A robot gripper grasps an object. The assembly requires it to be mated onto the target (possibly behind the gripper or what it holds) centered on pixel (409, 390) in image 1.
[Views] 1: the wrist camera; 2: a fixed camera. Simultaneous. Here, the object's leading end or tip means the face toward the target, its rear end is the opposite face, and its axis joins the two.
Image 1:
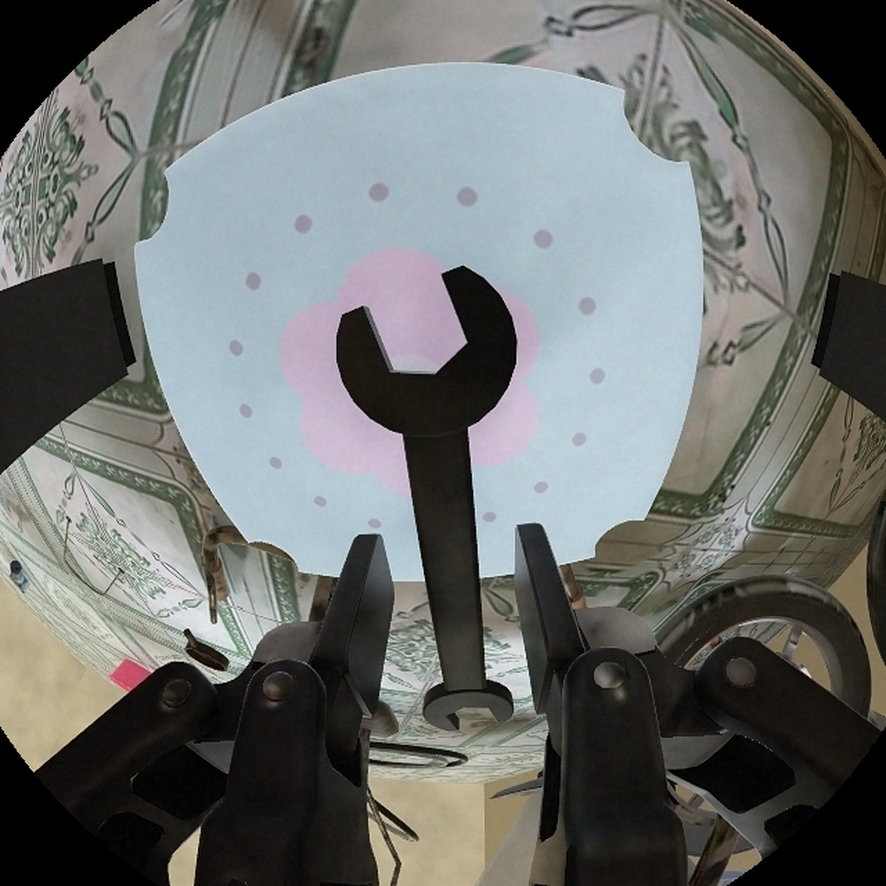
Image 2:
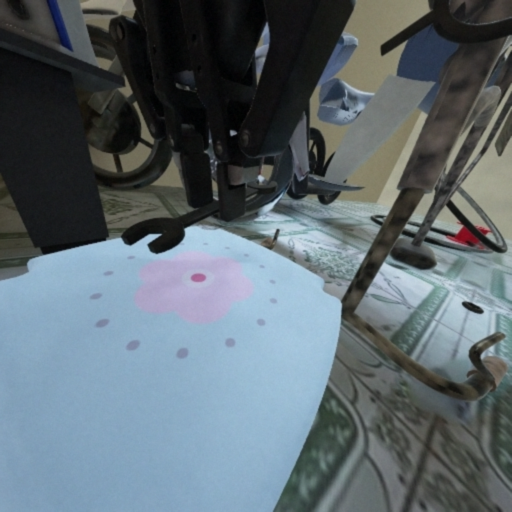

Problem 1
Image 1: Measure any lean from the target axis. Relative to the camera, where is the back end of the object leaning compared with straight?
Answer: Toward the camera
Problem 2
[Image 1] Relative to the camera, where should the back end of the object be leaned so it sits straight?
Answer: Away from the camera
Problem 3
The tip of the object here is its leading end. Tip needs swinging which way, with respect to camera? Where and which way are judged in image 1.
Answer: Toward the camera.
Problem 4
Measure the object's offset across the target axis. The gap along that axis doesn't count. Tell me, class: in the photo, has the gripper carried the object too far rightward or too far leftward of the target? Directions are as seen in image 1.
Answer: It has carried it too far rightward.
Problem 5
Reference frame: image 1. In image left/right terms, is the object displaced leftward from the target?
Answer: No
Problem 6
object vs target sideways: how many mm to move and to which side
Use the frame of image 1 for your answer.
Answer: 17.5 mm, left
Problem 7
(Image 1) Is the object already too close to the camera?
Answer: No
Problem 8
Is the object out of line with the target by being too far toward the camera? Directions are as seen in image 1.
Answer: No
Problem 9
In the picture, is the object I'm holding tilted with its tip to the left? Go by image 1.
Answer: No
